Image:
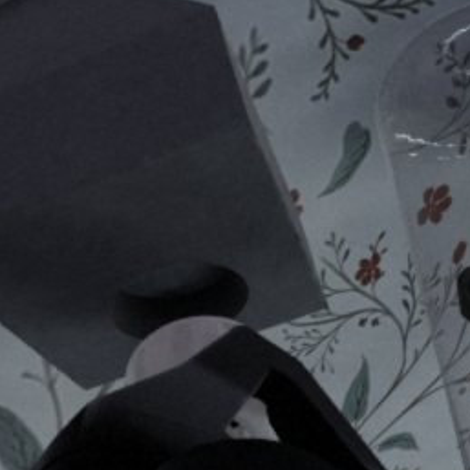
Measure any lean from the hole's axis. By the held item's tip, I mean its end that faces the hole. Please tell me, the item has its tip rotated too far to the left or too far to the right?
Too far to the right.
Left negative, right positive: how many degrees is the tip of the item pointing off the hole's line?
2°
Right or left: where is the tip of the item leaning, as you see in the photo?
right
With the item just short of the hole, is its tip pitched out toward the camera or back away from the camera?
Back away from the camera
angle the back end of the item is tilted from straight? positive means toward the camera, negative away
+25°
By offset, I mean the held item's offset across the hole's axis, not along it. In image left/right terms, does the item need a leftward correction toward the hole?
Yes
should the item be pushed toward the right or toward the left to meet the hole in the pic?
toward the left
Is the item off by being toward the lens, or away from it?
Toward the lens, 4.3 mm.
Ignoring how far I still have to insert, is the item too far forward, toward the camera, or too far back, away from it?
It's too far forward.
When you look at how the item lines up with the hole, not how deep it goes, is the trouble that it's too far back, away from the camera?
No
